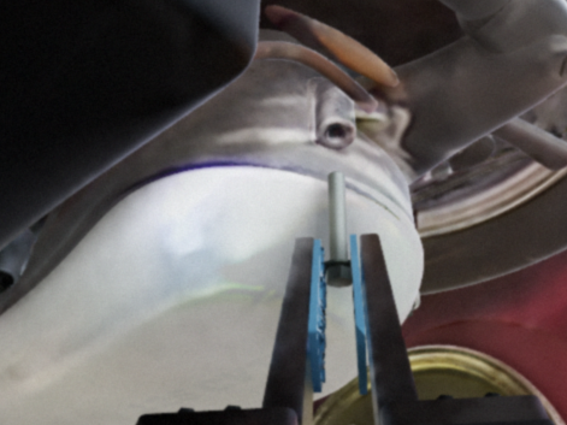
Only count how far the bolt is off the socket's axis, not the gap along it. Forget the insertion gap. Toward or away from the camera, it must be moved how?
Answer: Toward the camera
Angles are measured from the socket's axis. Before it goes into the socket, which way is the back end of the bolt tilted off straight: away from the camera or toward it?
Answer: The back end is tilted 17° away from the camera.
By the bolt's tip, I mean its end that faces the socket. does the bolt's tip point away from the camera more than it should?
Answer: no
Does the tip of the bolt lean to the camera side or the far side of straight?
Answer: It leans to the camera side, by 17°.
